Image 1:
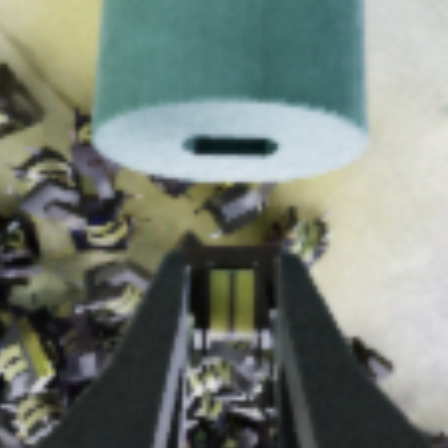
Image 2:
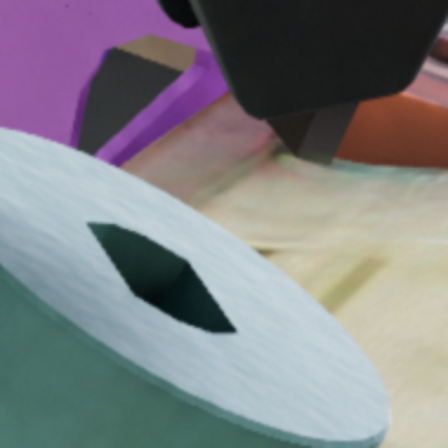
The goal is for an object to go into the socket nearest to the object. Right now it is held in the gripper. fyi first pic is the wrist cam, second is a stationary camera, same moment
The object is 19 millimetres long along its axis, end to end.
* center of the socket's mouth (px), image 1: (230, 146)
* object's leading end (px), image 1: (232, 249)
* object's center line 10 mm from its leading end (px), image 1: (231, 311)
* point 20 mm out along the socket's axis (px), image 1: (227, 269)
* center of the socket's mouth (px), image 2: (161, 277)
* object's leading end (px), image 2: (277, 117)
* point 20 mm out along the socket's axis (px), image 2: (285, 77)
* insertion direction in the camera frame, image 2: [-0.51, 0.84, 0.20]
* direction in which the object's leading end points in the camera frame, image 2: [-0.39, 0.88, 0.26]
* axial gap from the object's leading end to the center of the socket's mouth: 16.4 mm
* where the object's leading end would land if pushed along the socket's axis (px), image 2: (176, 279)
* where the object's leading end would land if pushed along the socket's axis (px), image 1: (235, 150)

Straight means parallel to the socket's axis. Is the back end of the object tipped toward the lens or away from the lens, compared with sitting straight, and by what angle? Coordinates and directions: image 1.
Toward the lens, 8°

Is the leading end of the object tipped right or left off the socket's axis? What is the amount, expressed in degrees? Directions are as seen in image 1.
0°

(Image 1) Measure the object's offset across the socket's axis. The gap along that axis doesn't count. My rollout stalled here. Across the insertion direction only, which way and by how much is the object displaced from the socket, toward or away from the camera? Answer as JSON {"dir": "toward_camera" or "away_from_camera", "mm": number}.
{"dir": "away_from_camera", "mm": 1.9}

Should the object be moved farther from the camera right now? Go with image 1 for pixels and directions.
No
